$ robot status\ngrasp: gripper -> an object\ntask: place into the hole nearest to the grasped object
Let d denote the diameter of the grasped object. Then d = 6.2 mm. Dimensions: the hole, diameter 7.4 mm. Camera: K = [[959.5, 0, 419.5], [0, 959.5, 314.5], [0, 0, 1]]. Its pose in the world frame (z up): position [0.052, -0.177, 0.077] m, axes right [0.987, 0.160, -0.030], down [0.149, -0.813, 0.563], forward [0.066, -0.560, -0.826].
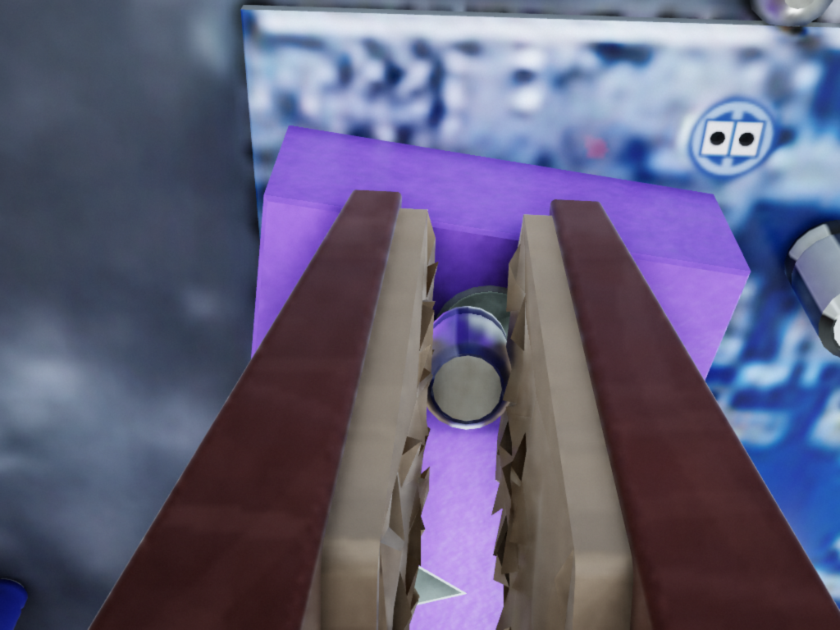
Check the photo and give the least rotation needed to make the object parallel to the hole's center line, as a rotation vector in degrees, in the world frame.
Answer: [19, 4, 0]

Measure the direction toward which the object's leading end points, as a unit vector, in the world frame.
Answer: [0.07, -0.33, -0.94]

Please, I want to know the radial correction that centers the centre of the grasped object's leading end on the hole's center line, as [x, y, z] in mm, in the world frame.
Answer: [1.6, 0.6, 0.0]

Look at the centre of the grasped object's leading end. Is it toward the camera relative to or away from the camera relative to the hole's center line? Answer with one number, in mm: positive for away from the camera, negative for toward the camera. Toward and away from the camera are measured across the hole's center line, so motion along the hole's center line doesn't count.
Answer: 0

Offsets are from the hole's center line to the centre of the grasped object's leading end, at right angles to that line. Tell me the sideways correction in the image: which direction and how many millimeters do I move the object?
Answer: Right, 2 mm

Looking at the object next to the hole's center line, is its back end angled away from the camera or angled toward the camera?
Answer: toward

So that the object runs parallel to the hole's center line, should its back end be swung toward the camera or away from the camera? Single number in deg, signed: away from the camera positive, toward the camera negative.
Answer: 20

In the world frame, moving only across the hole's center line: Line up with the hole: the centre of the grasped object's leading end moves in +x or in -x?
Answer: +x
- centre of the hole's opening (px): (488, 331)
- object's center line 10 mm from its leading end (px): (467, 384)
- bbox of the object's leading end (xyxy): [426, 304, 507, 381]
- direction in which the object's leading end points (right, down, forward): [0.05, -0.25, 0.97]
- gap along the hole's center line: 1 mm
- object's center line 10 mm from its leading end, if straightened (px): (468, 427)
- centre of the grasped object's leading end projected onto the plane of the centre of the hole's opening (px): (466, 333)
